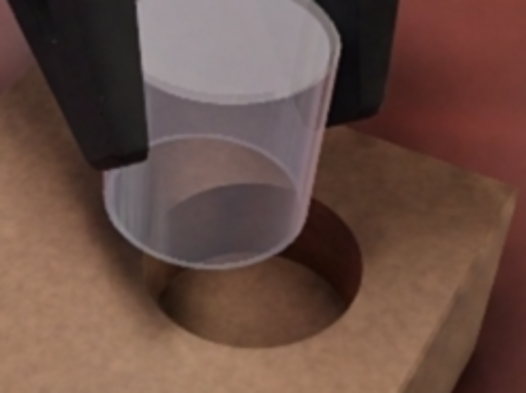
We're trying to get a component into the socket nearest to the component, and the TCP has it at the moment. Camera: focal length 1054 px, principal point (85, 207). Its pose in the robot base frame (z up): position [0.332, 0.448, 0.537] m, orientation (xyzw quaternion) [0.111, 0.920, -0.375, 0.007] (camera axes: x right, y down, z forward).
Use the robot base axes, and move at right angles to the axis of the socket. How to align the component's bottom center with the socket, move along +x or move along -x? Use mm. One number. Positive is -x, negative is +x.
6

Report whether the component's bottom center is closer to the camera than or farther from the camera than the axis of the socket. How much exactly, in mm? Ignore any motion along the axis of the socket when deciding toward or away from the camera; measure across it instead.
0 mm

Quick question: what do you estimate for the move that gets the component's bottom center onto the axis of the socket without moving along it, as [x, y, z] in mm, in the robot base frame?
[-5.5, 1.7, 0.0]

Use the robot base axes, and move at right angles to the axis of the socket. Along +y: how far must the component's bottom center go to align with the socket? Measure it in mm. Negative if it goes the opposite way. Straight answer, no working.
2

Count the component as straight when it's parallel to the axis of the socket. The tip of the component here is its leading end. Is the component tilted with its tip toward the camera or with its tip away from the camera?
It's tilted 3.4° with its tip toward the camera.

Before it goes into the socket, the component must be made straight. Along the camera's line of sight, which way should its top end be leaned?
Toward the camera

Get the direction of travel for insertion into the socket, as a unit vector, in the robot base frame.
[0.00, 0.00, -1.00]

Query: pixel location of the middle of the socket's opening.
(250, 260)

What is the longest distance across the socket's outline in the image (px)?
221 px

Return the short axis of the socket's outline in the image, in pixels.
165 px

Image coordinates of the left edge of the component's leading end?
(104, 189)

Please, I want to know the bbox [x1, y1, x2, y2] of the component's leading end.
[104, 132, 307, 270]

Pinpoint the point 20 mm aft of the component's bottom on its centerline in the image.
(219, 64)

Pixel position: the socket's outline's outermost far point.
(249, 183)

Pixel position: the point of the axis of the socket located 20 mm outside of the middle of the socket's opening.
(253, 149)

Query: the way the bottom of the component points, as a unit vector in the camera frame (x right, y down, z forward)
[0.00, 0.73, 0.69]

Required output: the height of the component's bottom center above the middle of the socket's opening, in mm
12 mm

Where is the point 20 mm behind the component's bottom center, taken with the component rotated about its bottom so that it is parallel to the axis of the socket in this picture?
(202, 70)

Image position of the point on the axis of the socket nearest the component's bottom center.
(252, 196)

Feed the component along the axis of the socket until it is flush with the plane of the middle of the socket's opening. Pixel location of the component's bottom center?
(206, 259)
